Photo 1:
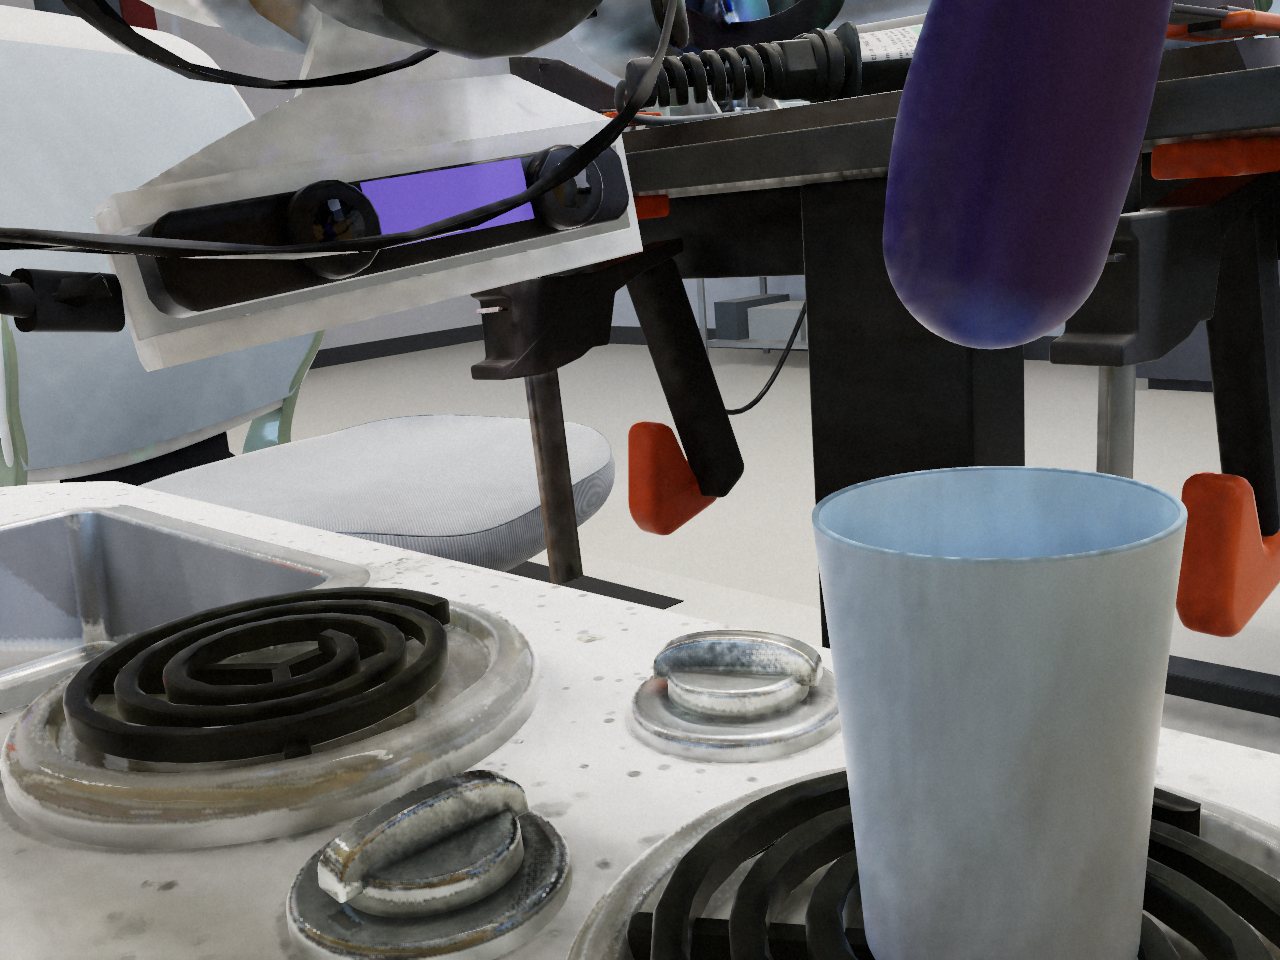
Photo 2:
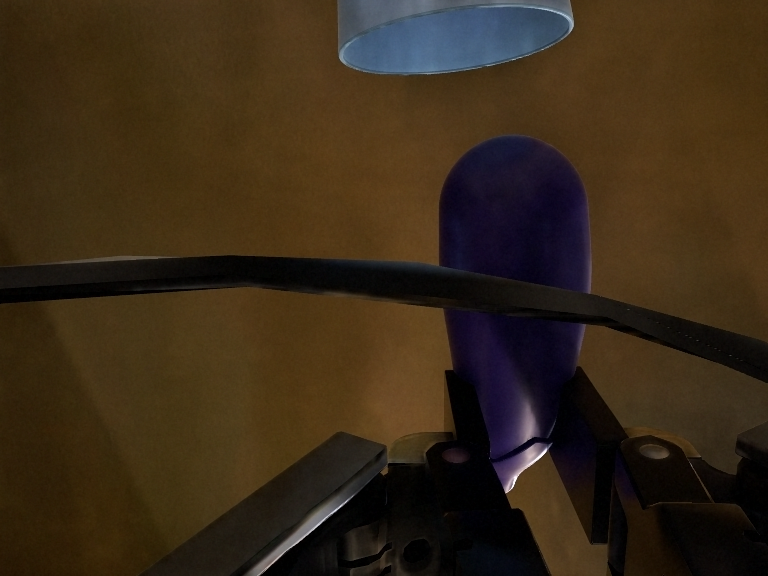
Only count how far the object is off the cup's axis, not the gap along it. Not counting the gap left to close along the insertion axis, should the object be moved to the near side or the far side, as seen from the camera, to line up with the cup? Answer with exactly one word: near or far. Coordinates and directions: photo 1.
near
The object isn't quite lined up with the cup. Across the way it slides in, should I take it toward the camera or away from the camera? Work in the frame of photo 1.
toward
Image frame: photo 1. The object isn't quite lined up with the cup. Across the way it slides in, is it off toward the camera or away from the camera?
away
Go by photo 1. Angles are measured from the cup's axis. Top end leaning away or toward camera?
toward
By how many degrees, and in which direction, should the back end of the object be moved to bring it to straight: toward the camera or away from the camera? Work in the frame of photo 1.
13°, away from the camera
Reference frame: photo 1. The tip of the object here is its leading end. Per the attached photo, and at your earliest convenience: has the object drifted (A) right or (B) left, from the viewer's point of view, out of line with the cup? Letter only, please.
B
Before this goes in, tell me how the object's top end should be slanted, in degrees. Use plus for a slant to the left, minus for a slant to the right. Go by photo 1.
+14°
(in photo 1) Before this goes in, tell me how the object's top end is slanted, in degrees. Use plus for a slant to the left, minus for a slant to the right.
-14°
